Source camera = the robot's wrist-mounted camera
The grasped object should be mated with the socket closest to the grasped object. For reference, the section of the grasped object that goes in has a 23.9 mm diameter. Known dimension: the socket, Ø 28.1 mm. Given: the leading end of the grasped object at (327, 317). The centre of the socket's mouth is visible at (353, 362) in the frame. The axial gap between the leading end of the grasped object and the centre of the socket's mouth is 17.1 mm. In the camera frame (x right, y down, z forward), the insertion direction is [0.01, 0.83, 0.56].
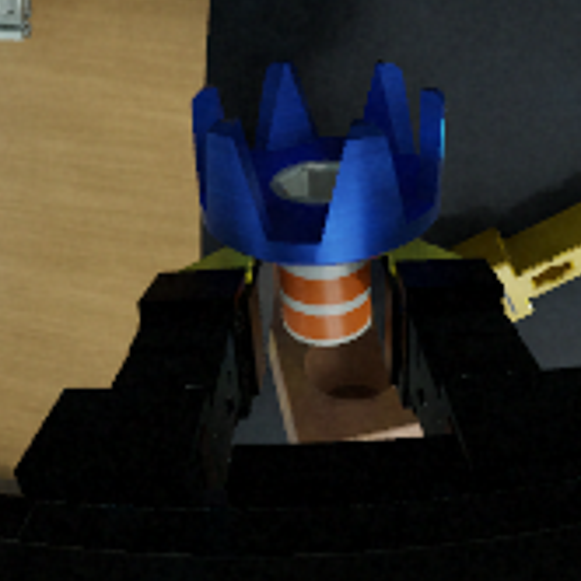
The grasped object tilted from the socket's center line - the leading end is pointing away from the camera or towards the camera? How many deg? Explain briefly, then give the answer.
If it were straight, the grasped object would be seen about 46° from end-on
It's seen about 52° from end-on
Its rear end leans 52 - 46 = 6° away from the camera, so its leading end points towards the camera
So: 6 degrees towards
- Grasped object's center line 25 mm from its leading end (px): (322, 238)
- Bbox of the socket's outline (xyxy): [304, 328, 401, 400]
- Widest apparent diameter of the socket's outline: 97 px
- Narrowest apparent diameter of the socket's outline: 72 px
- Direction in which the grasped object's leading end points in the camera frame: [0.02, 0.89, 0.46]
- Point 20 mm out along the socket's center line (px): (352, 312)
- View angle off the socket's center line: 42 degrees
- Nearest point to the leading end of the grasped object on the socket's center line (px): (352, 320)
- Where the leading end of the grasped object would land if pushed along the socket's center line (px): (329, 359)
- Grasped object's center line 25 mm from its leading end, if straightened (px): (323, 244)
